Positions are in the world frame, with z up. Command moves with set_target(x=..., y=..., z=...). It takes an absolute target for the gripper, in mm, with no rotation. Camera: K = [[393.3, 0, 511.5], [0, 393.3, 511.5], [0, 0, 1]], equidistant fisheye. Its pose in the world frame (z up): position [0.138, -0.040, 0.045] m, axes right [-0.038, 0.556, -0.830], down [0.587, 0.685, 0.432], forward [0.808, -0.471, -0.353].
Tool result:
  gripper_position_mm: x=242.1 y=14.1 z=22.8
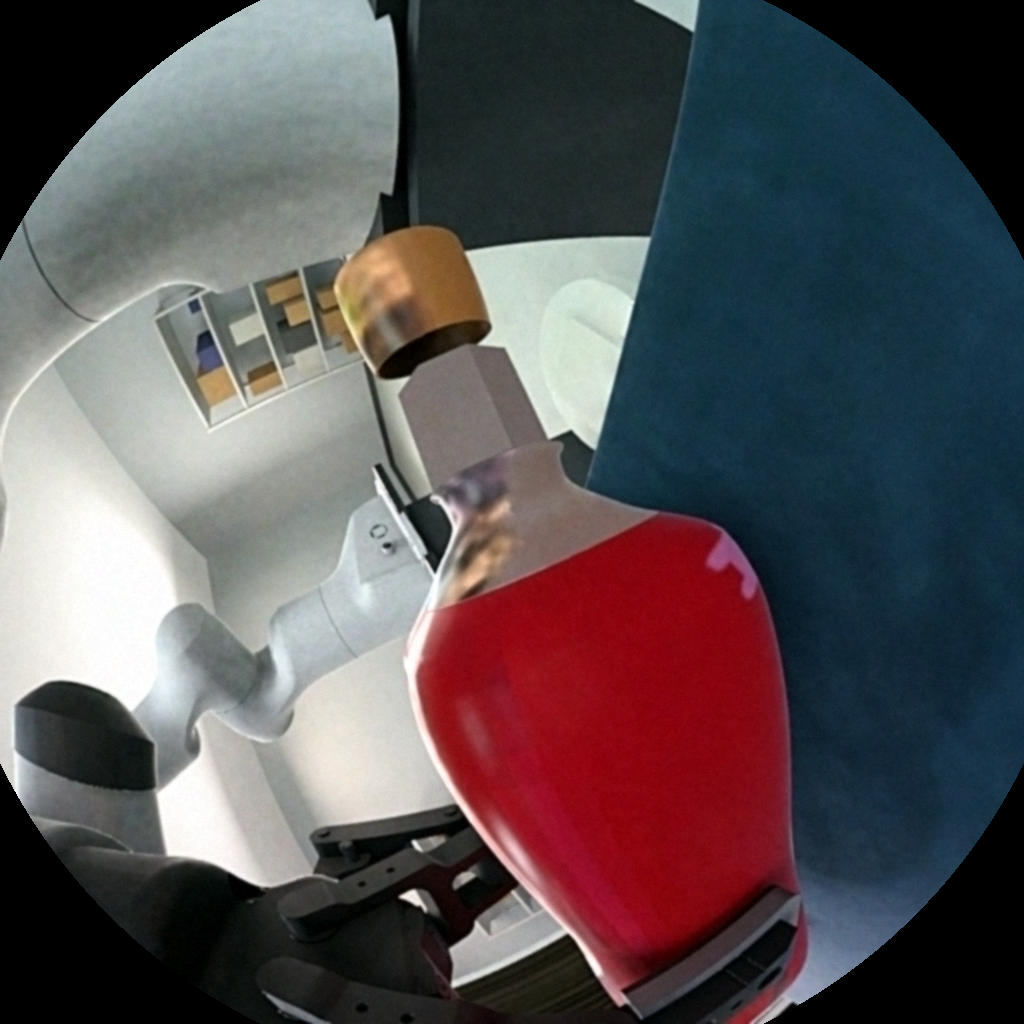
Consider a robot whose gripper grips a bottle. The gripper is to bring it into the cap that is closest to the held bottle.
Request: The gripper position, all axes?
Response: x=242.1 y=14.1 z=22.8
